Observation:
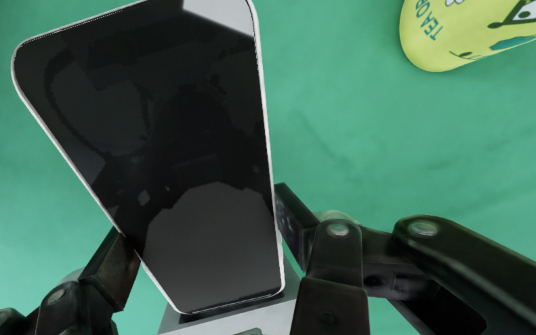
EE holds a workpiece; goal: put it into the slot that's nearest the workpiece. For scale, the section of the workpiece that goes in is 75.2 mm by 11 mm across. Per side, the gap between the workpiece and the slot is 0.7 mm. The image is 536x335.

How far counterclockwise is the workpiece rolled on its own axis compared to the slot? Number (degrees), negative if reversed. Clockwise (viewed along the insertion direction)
+1

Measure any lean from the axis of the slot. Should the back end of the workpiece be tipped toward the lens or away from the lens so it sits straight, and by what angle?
Away from the lens, 19°

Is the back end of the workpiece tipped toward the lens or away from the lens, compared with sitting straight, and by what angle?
Toward the lens, 19°

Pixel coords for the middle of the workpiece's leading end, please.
(231, 299)

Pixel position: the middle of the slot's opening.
(230, 304)

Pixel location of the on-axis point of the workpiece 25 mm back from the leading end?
(223, 278)

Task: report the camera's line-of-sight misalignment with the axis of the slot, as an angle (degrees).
49

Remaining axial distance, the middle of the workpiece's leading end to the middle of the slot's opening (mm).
3.5 mm

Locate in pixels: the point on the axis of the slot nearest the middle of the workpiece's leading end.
(228, 300)

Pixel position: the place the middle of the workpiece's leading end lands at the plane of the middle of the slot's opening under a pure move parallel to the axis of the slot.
(232, 303)
